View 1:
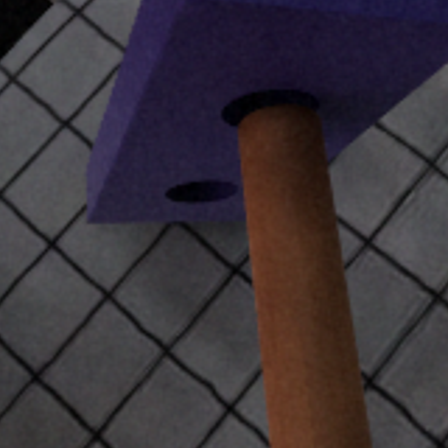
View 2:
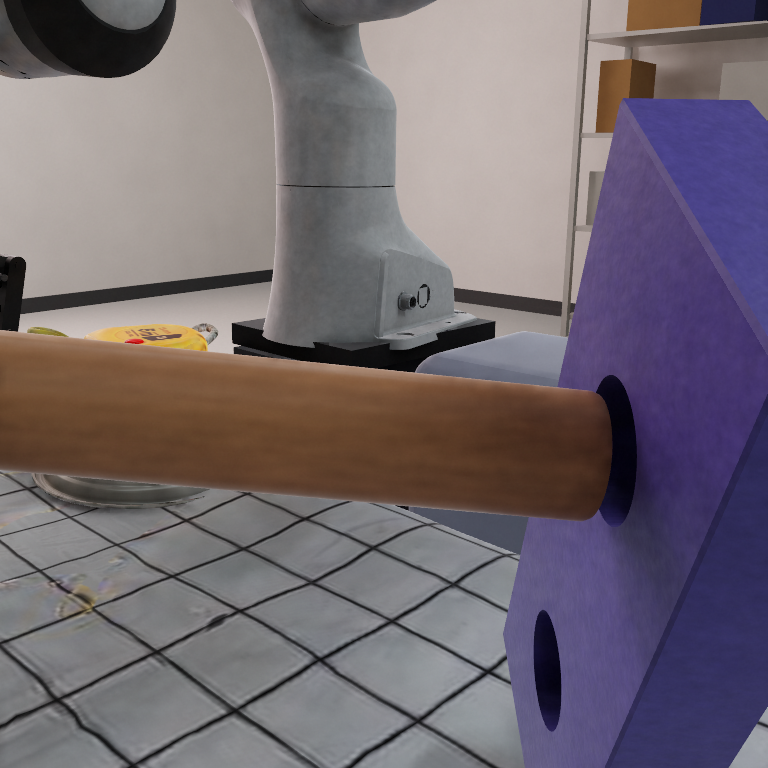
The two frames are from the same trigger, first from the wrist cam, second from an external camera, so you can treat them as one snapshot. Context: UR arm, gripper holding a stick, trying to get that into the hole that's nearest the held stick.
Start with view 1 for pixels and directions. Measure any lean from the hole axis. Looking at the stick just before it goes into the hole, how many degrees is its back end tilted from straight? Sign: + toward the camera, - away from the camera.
+6°
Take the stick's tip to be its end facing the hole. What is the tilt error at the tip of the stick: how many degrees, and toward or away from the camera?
6° away from the camera
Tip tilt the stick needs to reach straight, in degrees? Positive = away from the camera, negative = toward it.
-6°
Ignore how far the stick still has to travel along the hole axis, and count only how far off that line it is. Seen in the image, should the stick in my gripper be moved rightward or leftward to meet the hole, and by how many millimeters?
Leftward, 2.0 mm
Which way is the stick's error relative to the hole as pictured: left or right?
Right
